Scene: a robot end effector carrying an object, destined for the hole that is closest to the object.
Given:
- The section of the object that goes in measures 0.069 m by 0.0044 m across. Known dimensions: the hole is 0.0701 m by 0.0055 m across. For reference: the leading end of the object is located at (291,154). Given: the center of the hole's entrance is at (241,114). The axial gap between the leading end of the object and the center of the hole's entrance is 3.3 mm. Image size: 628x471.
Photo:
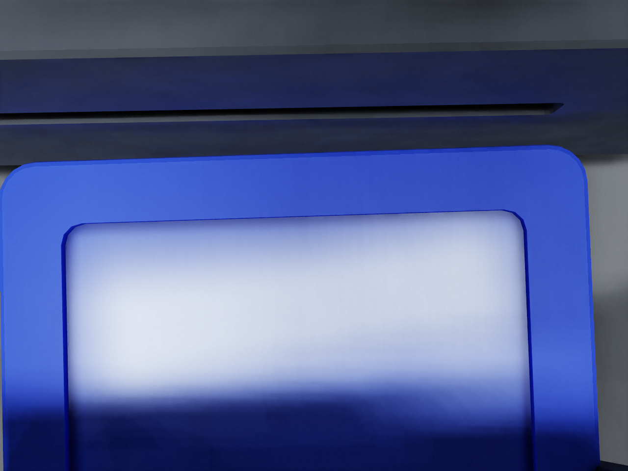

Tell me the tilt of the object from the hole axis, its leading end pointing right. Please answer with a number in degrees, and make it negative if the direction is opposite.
-1
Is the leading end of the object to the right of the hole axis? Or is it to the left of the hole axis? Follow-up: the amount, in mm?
Right, 5.7 mm
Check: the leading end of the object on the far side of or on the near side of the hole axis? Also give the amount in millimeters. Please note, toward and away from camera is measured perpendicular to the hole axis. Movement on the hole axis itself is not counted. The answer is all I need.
Far side, 6.4 mm
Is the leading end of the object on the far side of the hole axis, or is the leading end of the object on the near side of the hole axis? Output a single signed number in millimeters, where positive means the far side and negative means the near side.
6.4
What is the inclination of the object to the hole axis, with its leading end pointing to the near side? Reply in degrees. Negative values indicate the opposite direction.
2
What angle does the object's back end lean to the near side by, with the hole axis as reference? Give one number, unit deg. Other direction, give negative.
-2
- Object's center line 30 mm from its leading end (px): (299,408)
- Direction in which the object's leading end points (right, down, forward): [-0.03, -1.00, 0.04]
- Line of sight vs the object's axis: 82 deg
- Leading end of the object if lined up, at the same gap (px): (241,144)
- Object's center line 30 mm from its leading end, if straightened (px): (295,409)
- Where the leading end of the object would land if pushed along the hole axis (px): (290,126)
